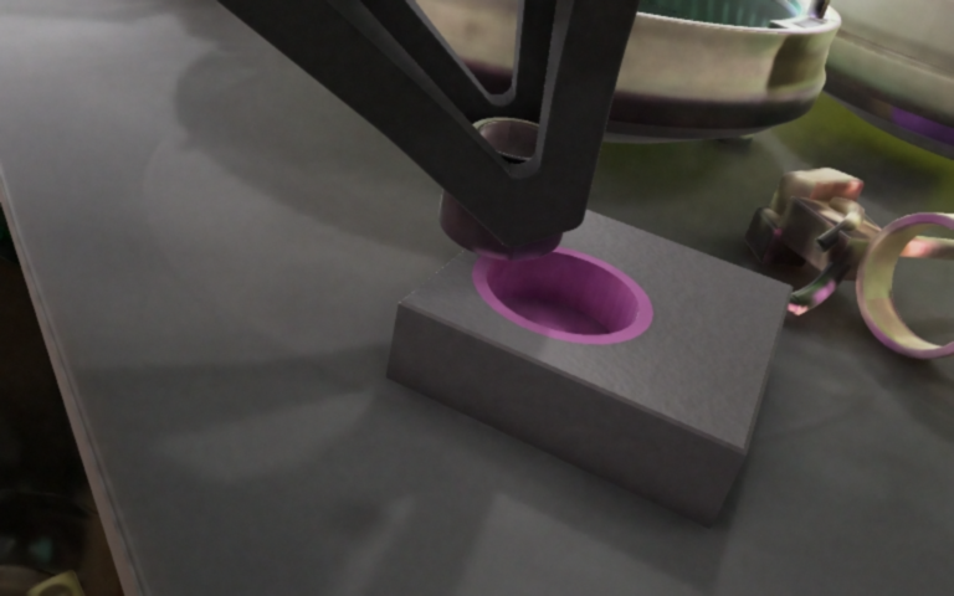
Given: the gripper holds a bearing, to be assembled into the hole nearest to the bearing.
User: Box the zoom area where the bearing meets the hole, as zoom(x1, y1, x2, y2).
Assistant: zoom(180, 0, 680, 500)
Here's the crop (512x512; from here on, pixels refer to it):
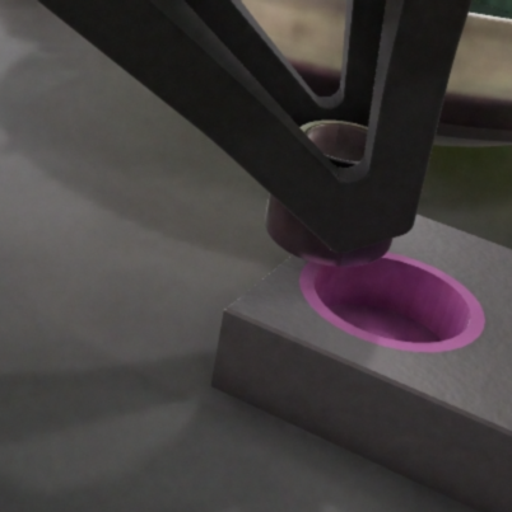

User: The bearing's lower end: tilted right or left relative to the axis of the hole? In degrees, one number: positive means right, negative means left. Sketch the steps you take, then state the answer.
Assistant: Lower end at (327, 231)
10 mm back along its center line: (337, 186)
If it were straight, that would be at (339, 184)
The difference has a component of 1.0 px left
At about 5.39 px/mm, that's 1.0 / 5.39 = 0.2 mm
Its tail end leans asin(0.2 / 10) = 1° that way, so its lower end points right
Answer: 1

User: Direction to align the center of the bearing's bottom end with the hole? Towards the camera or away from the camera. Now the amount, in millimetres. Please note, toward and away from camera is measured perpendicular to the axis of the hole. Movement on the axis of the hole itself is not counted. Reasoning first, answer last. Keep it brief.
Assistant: Lower end at (327, 231), hole at (392, 296)
Gap along the axis ≈ 5.4 mm
Pushed straight in, it lands at (322, 256)
Its miss has a component of 20.8 px away from the camera
Scale that way ≈ 2.47 px/mm
Offset = 20.8 / 2.47 = 8.4 mm
Answer: Towards, 8.4 mm

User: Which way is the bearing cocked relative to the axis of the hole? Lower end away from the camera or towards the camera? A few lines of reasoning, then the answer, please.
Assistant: If it were straight, the bearing would be seen about 64° from end-on
It's seen about 60° from end-on
Its tail end leans 64 - 60 = 4° towards the camera, so its lower end points away from the camera
Answer: Away

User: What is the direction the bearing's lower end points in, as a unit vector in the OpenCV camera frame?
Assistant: [-0.16, 0.80, 0.58]
